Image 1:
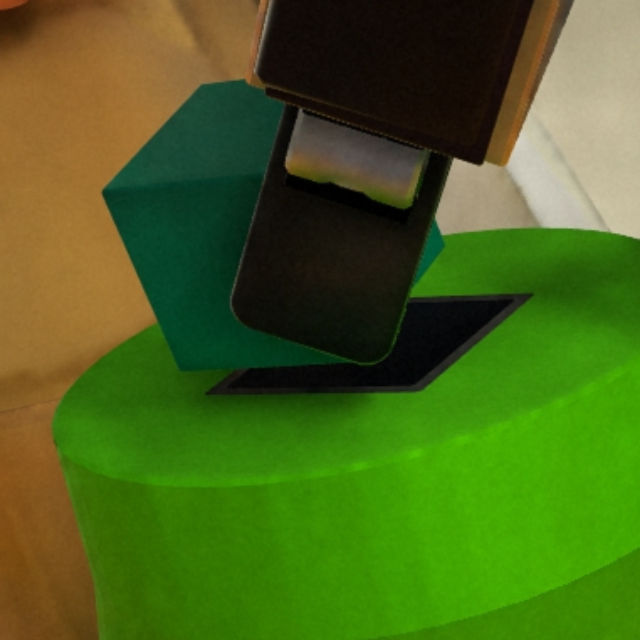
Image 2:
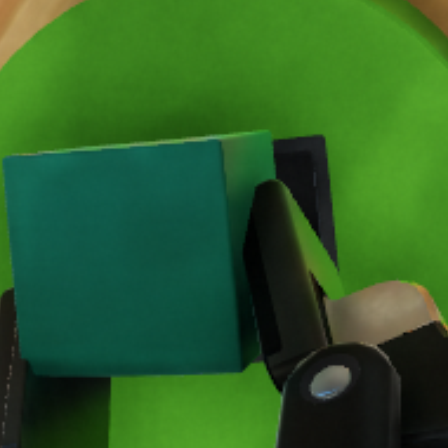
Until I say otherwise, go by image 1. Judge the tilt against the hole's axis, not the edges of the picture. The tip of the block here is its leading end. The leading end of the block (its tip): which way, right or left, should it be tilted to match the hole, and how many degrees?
Left, 8°
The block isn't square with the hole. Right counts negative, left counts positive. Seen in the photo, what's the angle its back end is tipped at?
8°
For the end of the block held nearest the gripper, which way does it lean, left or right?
left
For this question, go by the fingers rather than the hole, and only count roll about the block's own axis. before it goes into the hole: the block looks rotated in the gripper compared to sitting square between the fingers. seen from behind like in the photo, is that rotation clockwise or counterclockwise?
clockwise
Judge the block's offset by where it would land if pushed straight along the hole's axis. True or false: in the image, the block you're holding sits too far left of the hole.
True
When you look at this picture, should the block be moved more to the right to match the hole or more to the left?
right
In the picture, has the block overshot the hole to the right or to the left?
It has overshot to the left.
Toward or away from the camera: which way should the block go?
Away from the camera
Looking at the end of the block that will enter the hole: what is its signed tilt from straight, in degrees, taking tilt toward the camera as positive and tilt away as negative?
-8°
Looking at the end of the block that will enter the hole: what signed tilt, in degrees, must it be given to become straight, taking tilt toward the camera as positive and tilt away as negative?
8°
